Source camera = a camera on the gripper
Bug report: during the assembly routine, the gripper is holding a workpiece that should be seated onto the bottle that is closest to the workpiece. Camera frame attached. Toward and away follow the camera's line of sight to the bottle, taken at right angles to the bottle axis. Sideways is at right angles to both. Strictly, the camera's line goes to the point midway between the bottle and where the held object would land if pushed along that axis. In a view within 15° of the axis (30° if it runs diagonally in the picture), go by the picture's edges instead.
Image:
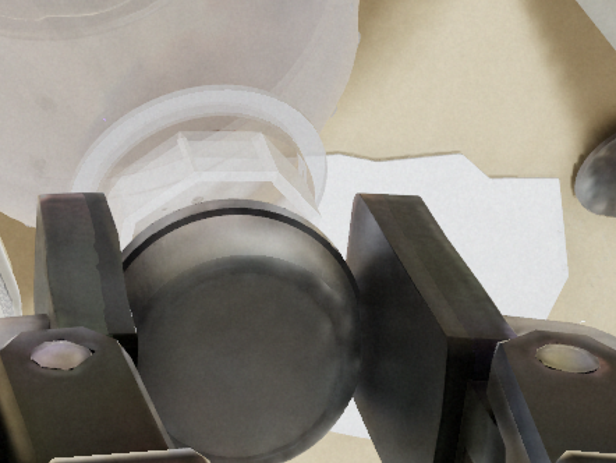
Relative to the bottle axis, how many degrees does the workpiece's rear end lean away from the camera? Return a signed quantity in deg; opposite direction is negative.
-24
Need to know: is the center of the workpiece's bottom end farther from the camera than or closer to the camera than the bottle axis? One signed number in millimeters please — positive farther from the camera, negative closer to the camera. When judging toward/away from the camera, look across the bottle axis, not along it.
4.2
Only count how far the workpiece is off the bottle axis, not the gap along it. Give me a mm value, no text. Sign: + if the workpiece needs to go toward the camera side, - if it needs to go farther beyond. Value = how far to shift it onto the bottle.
4.2
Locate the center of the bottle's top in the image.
(216, 250)
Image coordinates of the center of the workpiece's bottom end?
(225, 325)
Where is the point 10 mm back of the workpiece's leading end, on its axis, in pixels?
(238, 362)
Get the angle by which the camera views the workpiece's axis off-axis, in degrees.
24°
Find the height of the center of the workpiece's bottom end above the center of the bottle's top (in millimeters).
7.4 mm
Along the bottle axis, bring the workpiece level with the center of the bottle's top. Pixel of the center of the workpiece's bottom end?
(208, 280)
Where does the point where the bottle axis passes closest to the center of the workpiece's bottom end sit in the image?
(233, 295)
